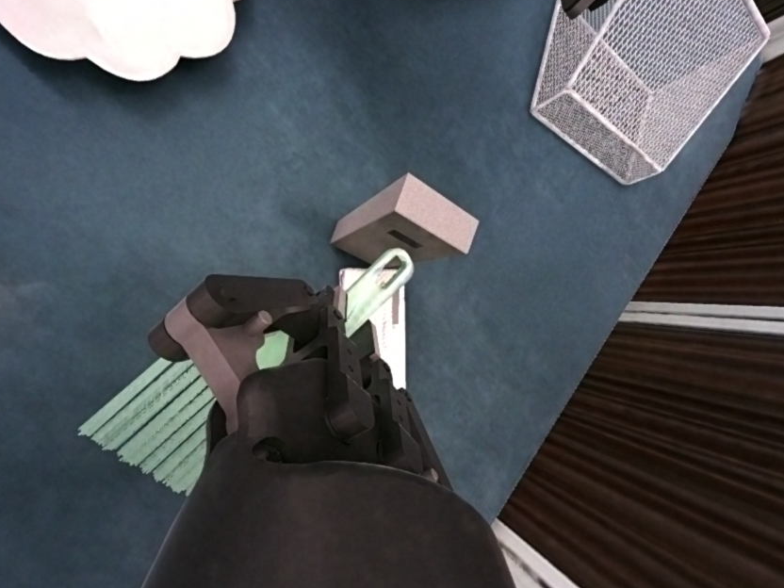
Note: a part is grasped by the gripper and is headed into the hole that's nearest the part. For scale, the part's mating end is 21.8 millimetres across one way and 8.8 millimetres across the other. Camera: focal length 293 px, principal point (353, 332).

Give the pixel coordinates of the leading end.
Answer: (406, 256)

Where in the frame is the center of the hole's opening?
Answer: (405, 239)

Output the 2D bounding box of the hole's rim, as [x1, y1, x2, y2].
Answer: [386, 229, 424, 248]

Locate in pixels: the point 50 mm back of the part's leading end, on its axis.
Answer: (348, 311)

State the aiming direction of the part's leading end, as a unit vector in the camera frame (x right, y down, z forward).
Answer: [0.72, -0.69, 0.05]

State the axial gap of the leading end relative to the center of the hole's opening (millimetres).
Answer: 9.4 mm

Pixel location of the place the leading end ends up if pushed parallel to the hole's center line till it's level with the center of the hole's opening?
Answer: (411, 242)

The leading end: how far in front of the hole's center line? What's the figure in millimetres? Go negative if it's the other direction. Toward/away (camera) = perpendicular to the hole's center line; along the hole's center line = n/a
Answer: -0.5

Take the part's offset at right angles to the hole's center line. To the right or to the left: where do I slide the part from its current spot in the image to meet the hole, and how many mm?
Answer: To the left, 4.4 mm

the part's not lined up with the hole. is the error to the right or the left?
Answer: to the right

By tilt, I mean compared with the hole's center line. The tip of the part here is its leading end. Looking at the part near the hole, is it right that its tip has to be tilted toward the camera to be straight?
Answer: Yes

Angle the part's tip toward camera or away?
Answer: toward

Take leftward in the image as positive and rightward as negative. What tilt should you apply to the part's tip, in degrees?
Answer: 26°

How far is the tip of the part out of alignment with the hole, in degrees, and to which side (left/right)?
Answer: 26 degrees, right

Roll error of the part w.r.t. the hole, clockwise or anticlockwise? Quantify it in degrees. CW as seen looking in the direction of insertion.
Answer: 0°

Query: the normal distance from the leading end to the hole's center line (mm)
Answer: 4.5 mm
